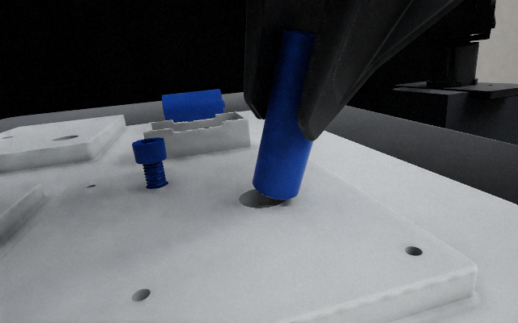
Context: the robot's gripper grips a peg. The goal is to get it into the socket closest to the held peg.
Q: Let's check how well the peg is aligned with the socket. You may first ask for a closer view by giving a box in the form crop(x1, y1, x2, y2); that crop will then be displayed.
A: crop(120, 0, 410, 290)
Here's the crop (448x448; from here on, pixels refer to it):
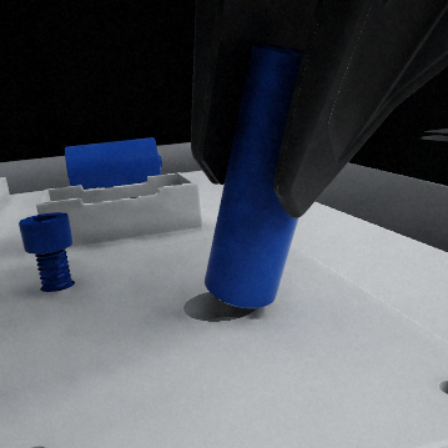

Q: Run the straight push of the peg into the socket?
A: Not yet. Tilt the peg's upper end 15.7 degrees left and 9.8 degrees to the far side, pivoting on its leading end. Move the peg 4.5 mm left and 2.8 mm to the far side. Then push it straight in.
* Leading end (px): (240, 288)
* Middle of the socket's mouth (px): (221, 303)
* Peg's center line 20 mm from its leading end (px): (260, 204)
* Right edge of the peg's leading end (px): (275, 294)
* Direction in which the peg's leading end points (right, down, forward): [-0.18, 0.88, 0.44]
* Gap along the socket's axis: 4.5 mm
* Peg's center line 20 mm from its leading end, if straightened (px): (232, 199)
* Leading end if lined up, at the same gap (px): (219, 285)
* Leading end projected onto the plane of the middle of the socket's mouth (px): (241, 307)
